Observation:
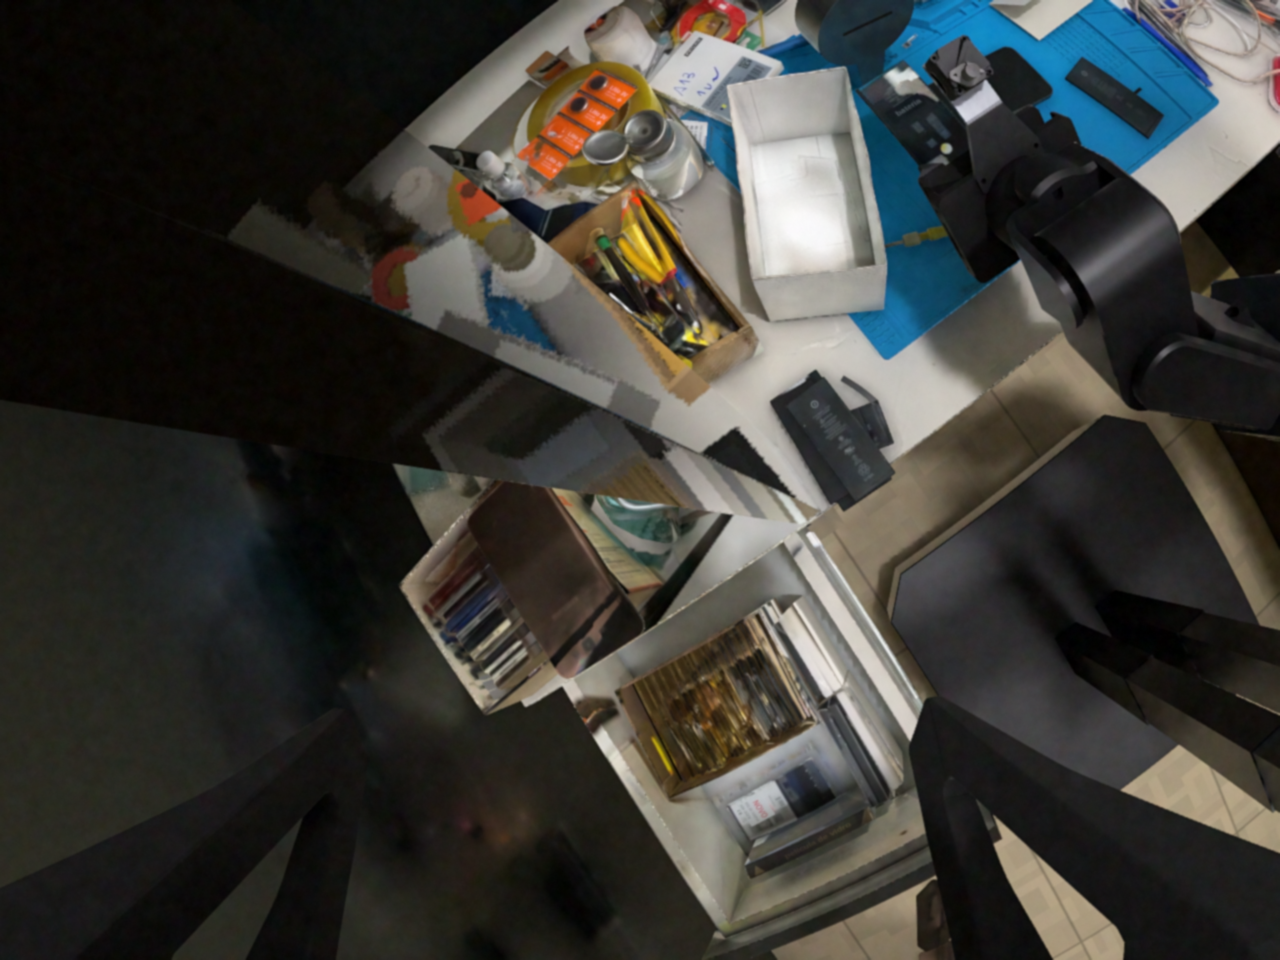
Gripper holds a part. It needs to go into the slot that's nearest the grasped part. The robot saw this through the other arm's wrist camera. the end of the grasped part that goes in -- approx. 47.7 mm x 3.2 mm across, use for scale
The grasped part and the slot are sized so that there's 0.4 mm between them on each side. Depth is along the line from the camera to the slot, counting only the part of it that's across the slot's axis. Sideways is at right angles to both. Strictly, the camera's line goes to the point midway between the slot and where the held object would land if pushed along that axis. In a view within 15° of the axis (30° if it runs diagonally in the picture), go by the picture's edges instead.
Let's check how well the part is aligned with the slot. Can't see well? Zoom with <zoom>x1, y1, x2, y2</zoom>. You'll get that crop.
<zoom>710, 0, 970, 260</zoom>
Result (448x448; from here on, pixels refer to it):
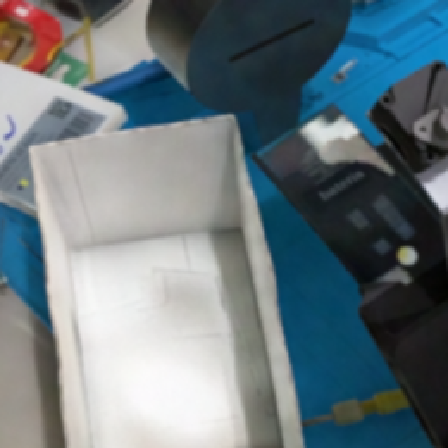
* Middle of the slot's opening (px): x=272, y=40
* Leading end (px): x=291, y=129
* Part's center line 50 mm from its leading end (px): x=360, y=205
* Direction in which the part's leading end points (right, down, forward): [-0.43, -0.87, 0.22]
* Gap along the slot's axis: 45.9 mm
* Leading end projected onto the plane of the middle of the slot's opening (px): x=233, y=67
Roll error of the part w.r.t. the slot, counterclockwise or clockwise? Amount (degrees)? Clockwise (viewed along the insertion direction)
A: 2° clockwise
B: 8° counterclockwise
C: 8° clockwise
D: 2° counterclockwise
B
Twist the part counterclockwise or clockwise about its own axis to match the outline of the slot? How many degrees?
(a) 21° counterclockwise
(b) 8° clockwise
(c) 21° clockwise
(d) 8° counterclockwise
b
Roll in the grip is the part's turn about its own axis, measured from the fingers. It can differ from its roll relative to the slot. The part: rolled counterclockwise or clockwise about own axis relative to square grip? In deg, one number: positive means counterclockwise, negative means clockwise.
-1
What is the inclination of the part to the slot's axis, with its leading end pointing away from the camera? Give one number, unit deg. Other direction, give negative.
-1
